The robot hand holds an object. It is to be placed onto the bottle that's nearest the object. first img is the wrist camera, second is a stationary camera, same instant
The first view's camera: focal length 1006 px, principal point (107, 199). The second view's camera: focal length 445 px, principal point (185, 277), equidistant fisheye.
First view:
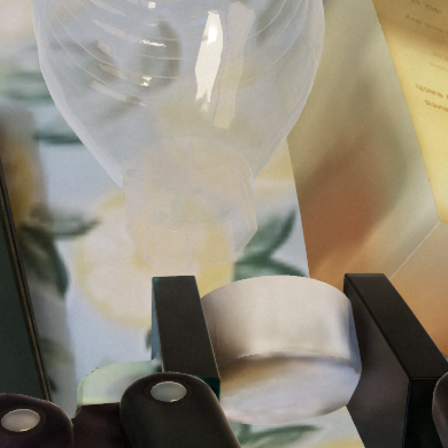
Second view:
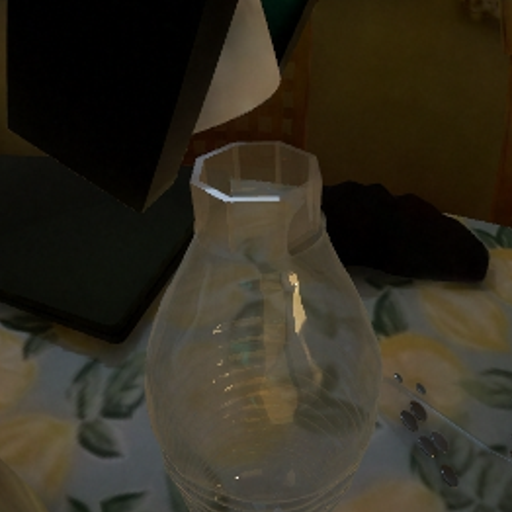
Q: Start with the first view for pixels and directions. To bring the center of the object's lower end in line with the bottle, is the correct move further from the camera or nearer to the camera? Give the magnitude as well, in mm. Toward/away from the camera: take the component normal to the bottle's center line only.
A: Nearer, 6.7 mm
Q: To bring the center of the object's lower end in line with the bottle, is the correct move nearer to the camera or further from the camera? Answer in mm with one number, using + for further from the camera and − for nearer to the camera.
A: -6.7
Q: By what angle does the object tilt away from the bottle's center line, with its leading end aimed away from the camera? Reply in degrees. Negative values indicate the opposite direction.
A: -10.2
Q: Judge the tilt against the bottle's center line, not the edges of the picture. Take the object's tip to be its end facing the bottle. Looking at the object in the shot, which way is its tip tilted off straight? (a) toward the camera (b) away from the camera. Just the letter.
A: a
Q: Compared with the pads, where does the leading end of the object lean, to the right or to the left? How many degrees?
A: Right, 0.1°
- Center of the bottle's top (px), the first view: (190, 229)
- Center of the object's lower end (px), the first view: (268, 315)
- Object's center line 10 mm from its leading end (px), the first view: (274, 369)
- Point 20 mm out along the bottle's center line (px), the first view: (195, 318)
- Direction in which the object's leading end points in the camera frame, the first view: [-0.01, -0.81, 0.58]
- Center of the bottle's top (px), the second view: (256, 167)
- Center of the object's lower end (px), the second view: (180, 107)
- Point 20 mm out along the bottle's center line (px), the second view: (249, 52)
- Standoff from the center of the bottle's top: 15.1 mm
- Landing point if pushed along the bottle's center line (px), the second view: (193, 198)
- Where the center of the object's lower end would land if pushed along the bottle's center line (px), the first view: (260, 249)
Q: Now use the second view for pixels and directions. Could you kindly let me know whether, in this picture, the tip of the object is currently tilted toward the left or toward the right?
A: The tip is tilted toward the right.
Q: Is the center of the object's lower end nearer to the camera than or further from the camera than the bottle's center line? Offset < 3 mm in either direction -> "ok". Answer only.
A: Nearer
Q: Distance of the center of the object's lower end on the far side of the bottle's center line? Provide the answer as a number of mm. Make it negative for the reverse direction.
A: -8.6
